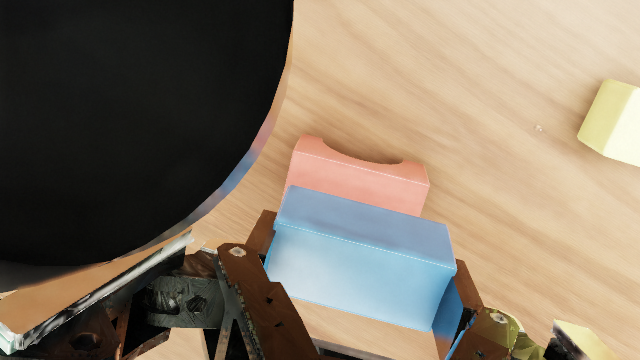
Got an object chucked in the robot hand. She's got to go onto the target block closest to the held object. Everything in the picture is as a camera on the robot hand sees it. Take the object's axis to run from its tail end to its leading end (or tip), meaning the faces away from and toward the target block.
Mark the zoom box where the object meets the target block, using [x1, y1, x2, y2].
[240, 90, 510, 360]
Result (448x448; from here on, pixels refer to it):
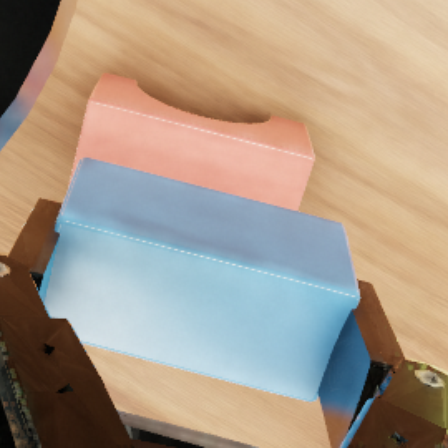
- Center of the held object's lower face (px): [197, 240]
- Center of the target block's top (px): [188, 179]
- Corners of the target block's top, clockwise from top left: [88, 98], [317, 155], [284, 257], [65, 201]
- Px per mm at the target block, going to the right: 3.9
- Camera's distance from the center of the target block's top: 23.2 cm
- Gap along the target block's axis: 33.1 mm
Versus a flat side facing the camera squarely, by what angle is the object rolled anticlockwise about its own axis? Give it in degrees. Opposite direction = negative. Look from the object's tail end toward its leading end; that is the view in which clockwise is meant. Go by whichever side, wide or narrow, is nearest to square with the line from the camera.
-11
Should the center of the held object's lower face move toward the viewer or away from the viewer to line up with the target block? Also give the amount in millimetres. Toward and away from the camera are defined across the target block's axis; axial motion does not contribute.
Toward, 2.4 mm
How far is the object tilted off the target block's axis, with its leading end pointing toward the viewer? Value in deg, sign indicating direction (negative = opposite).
7
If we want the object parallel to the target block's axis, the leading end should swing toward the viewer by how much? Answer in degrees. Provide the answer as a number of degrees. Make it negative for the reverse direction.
-7
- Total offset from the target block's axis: 4.0 mm
